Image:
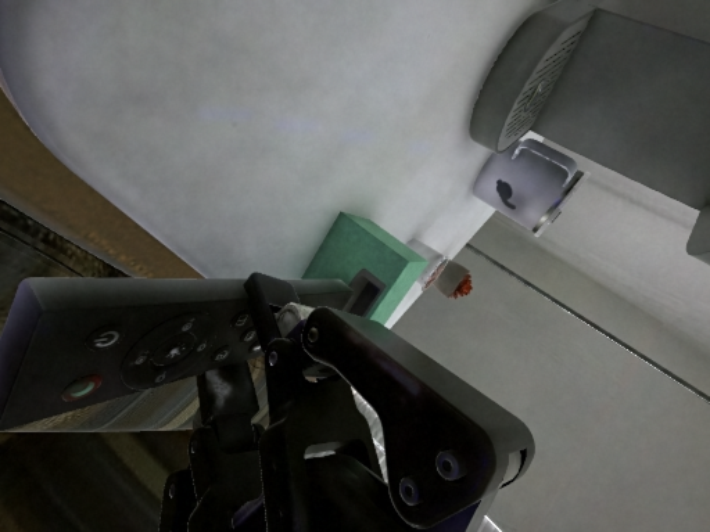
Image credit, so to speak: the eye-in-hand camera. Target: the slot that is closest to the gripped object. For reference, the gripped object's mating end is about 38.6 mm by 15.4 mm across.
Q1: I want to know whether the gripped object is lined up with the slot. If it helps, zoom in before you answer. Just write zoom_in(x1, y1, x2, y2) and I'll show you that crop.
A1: zoom_in(80, 120, 460, 500)
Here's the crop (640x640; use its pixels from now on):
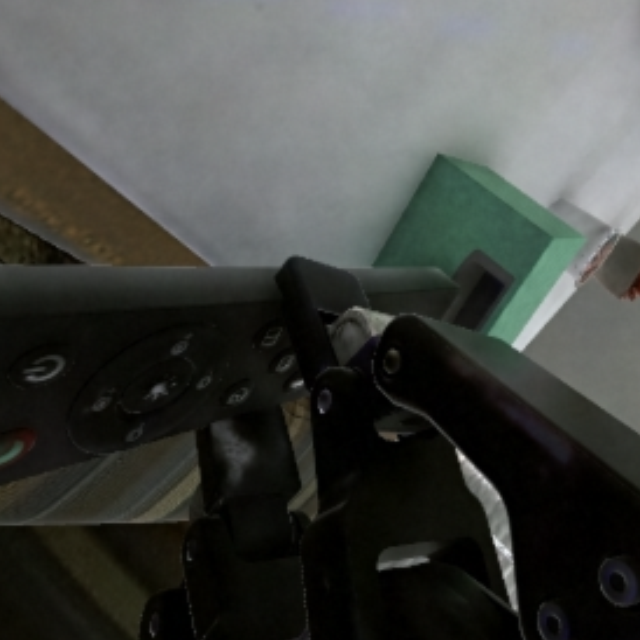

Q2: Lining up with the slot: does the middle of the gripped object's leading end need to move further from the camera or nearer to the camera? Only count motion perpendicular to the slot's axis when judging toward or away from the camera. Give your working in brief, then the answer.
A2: Leading end at (423, 315), slot at (459, 313)
Gap along the axis ≈ 2.0 mm
Pushed straight in, it lands at (426, 314)
Its miss has a component of 32.8 px further from the camera
Scale that way ≈ 2.23 px/mm
Offset = 32.8 / 2.23 = 14.7 mm
Answer: nearer

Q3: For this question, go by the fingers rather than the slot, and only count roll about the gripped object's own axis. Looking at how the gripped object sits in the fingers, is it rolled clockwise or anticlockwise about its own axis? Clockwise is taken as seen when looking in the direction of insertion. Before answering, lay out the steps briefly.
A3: Across its leading end, its midline runs from (410, 303) to (437, 327)
Square in the fingers, that would run from (411, 301) to (435, 329)
So it's rolled about 9° anticlockwise
Answer: anticlockwise

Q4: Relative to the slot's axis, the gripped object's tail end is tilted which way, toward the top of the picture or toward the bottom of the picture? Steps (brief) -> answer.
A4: Leading end at (423, 315)
50 mm back along its center line: (339, 327)
If it were straight, that would be at (339, 335)
The difference has a component of 8.3 px toward the top of the picture
At about 3.25 px/mm, that's 8.3 / 3.25 = 2.6 mm
Its tail end leans asin(2.6 / 50) = 3° that way, so its leading end points toward the bottom of the picture
Answer: up

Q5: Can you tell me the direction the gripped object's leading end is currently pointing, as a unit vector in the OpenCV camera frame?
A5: [0.46, 0.04, 0.89]
